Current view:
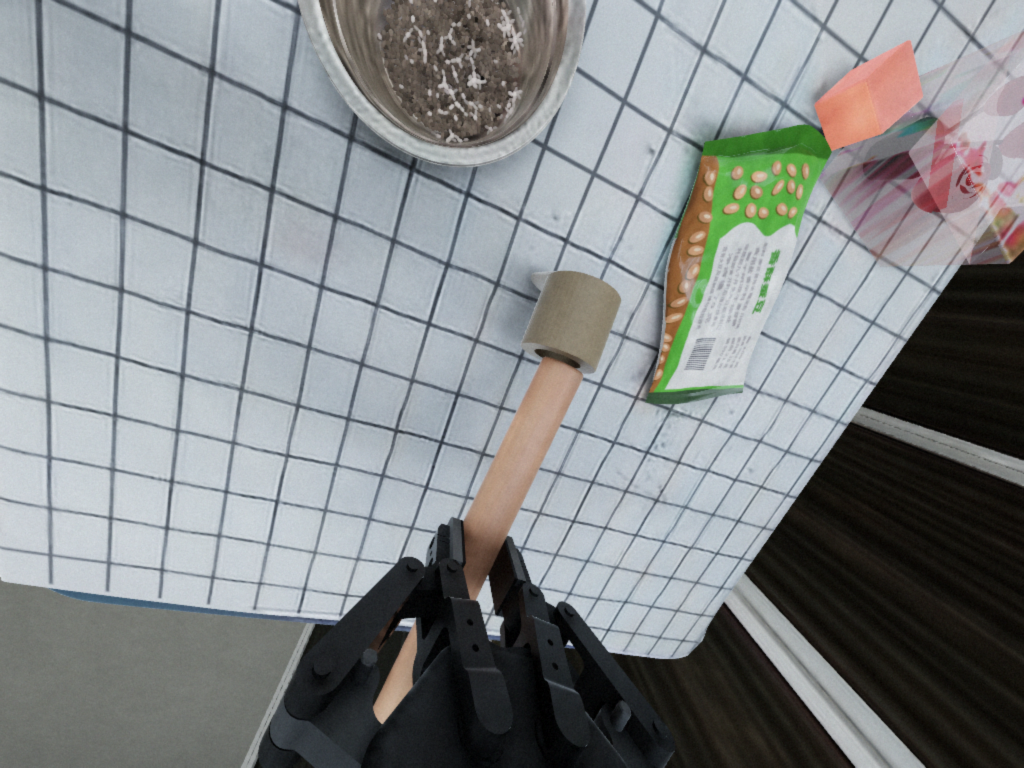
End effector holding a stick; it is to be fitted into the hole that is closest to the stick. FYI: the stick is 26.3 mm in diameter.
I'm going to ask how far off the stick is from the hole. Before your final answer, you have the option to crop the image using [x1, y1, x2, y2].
[440, 280, 650, 490]
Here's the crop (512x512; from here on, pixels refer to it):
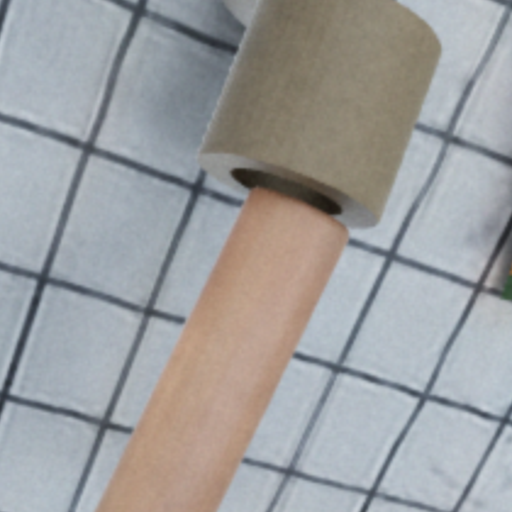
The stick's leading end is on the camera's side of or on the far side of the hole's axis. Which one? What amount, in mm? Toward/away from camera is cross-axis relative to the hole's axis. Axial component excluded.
Unclear from this view: somewhere between 14.0 mm to the camera's side and 2.0 mm to the camera's side. I'd look again from closer, or from another side.
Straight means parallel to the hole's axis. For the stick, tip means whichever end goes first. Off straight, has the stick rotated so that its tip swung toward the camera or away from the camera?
Toward the camera
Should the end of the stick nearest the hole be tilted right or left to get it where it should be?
left
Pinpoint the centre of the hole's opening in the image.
(285, 192)
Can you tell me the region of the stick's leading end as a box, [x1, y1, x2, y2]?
[253, 183, 352, 231]
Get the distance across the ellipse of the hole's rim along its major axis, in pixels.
119
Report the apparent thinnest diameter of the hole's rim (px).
25
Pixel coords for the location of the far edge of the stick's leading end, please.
(299, 214)
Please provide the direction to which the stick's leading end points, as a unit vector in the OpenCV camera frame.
[0.44, -0.90, 0.01]
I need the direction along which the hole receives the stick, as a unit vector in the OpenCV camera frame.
[0.36, -0.93, 0.09]
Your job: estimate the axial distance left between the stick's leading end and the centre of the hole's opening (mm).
3.3
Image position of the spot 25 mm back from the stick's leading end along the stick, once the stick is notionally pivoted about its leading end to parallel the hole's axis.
(265, 305)
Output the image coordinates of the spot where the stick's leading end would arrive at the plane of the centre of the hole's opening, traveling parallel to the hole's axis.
(306, 195)
